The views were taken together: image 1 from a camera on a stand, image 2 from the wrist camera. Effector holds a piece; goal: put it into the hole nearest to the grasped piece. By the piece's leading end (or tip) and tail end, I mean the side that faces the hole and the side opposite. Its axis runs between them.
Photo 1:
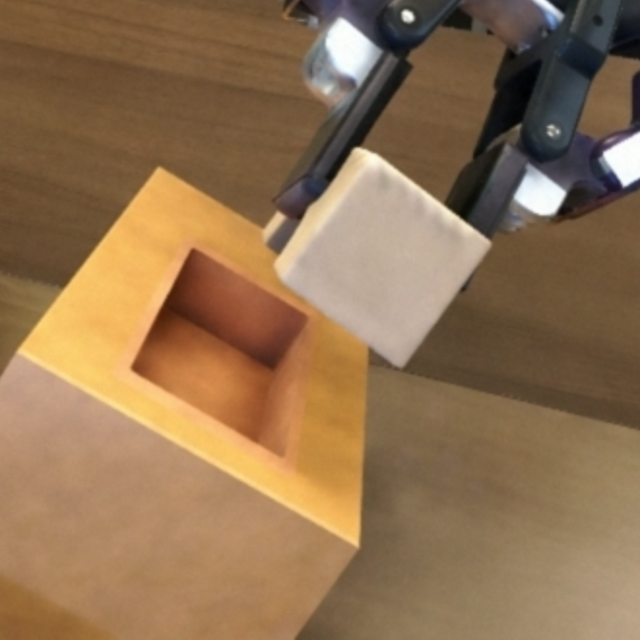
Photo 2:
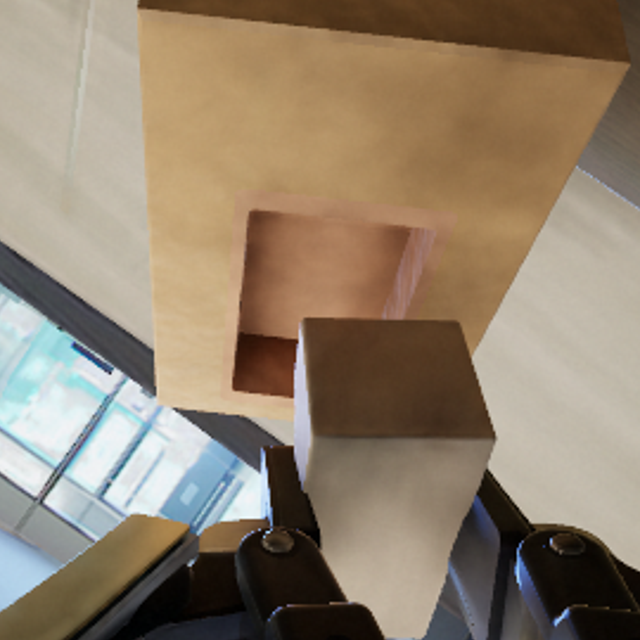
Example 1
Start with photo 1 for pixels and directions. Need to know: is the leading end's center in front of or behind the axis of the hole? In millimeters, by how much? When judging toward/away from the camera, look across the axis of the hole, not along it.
In front, 4.5 mm
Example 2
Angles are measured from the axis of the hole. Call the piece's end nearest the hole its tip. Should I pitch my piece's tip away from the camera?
Yes.
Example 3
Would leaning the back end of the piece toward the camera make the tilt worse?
No
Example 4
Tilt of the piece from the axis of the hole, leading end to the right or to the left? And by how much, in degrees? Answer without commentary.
Left, 3°
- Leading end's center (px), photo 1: (321, 294)
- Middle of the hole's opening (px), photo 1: (232, 339)
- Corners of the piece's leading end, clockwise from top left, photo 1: (259, 234), (355, 306), (402, 371), (276, 279)
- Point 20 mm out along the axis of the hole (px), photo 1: (280, 266)
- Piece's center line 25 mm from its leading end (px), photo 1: (392, 199)
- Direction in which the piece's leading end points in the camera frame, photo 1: [-0.60, 0.79, -0.11]
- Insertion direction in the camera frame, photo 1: [-0.54, 0.82, 0.16]
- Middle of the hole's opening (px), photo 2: (318, 323)
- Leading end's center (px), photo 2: (357, 431)
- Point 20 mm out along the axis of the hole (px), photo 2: (313, 405)
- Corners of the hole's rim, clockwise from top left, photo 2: (248, 208), (438, 230), (369, 407), (230, 391)
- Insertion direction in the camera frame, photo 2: [0.10, -0.84, 0.54]
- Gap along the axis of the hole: 21.7 mm
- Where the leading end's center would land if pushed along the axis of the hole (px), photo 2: (360, 343)
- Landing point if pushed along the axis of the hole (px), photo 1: (268, 374)
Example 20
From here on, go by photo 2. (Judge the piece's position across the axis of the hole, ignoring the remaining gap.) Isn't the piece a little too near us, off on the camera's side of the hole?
No
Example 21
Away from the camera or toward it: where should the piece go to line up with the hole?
Toward it
